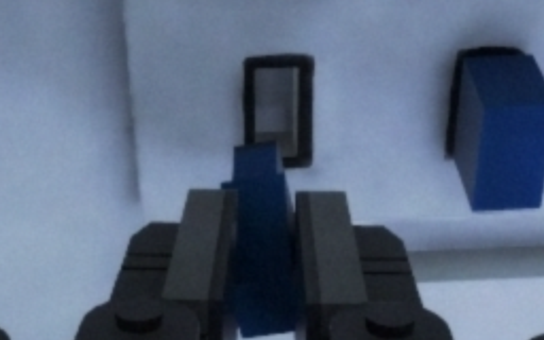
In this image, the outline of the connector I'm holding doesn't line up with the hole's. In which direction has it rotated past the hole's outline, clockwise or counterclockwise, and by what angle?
Counterclockwise, 11°.

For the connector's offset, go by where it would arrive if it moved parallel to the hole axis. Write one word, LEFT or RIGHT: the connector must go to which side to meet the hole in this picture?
RIGHT

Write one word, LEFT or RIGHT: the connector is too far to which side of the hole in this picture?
LEFT

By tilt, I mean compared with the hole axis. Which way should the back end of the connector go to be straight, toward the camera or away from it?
Away from the camera, by 2°.

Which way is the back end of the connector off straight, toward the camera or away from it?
Toward the camera, by 2°.

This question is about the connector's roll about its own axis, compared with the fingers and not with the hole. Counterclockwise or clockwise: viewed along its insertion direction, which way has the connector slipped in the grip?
It has slipped counterclockwise in the grip.

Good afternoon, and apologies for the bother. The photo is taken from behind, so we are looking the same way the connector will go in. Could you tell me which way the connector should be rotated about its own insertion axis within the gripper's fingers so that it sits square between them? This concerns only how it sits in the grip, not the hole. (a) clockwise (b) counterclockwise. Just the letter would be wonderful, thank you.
a

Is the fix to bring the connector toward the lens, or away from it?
Away from the lens, 3.3 mm.

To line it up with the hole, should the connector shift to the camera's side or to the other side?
the other side

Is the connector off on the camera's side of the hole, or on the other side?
the camera's side

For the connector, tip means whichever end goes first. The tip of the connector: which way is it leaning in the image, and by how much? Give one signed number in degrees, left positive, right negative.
-4°
